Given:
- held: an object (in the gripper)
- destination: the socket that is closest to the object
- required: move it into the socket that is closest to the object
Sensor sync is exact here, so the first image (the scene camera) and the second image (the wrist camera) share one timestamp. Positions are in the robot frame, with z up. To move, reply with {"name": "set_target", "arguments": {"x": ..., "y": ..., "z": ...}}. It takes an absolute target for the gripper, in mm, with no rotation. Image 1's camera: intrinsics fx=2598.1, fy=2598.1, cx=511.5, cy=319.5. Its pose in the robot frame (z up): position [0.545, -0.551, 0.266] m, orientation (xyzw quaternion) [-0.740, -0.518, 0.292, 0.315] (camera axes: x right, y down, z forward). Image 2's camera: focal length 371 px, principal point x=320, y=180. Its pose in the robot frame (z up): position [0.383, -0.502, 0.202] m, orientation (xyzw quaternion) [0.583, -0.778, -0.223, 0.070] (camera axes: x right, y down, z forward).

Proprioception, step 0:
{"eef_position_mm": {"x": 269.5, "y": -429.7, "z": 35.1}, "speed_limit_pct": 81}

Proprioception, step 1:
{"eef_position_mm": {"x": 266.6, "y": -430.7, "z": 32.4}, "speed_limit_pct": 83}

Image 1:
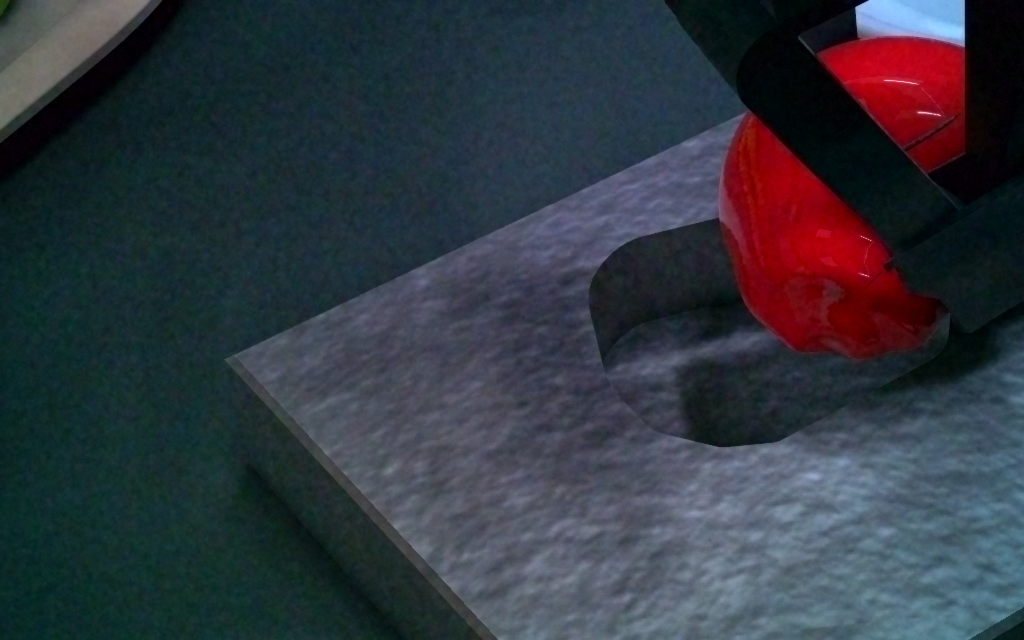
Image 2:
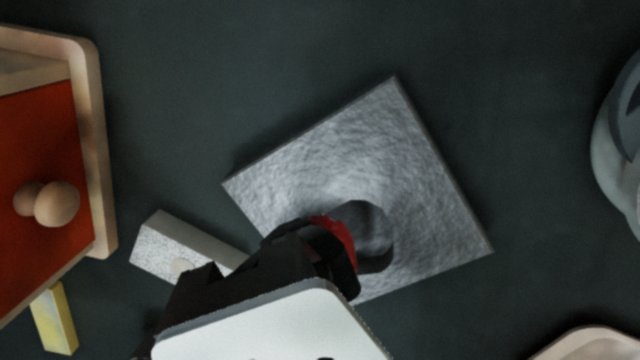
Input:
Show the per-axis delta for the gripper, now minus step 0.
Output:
{"x": -2.9, "y": -1.0, "z": -2.7}
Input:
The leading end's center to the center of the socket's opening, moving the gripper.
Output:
{"name": "set_target", "arguments": {"x": 265.1, "y": -451.3, "z": 22.6}}
